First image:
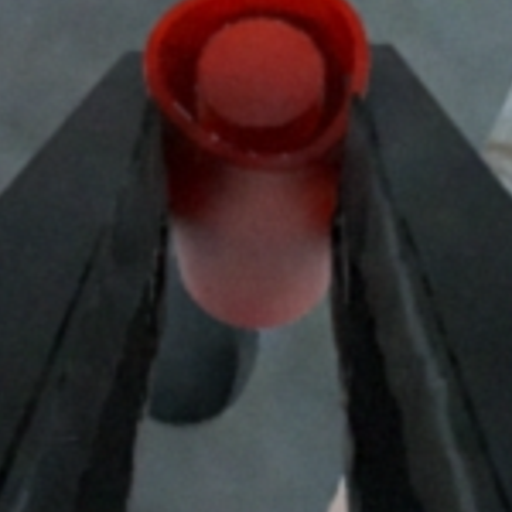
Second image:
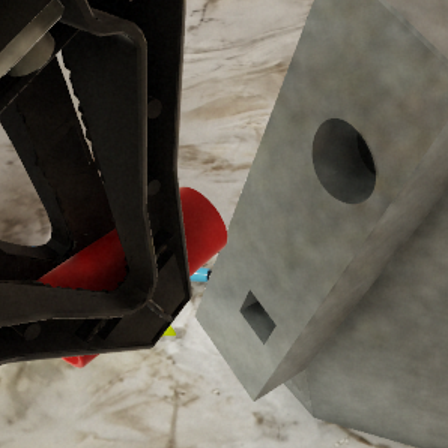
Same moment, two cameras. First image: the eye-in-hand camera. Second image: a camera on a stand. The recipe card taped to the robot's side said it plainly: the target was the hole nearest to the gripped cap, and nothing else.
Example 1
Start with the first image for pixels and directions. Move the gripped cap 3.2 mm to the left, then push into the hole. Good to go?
No. Tilt the gripped cap's back end 10° to the right and 9° toward the bottom of the picture, pivoting on its leading end. Then make that move, and push it straight in.
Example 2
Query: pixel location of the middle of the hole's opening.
(176, 338)
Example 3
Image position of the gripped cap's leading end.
(256, 255)
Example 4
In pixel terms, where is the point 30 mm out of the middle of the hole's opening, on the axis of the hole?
(212, 287)
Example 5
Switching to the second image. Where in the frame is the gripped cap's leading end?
(200, 218)
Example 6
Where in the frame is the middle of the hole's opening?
(342, 163)
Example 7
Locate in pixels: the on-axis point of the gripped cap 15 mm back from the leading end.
(146, 259)
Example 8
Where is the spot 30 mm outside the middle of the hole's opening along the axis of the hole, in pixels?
(241, 205)
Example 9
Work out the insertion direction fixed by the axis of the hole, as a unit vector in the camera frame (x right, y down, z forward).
[0.76, -0.36, 0.54]
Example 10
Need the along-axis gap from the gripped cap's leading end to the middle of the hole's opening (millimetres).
38.2 mm
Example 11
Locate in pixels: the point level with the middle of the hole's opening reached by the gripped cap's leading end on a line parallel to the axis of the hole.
(332, 164)
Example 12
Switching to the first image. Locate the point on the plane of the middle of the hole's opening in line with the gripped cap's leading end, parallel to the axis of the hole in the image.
(202, 327)
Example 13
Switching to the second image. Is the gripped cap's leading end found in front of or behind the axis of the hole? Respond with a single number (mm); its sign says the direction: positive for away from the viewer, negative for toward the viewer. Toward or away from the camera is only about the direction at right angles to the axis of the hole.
3.5
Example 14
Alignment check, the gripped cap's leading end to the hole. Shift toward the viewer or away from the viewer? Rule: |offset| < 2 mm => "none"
Toward
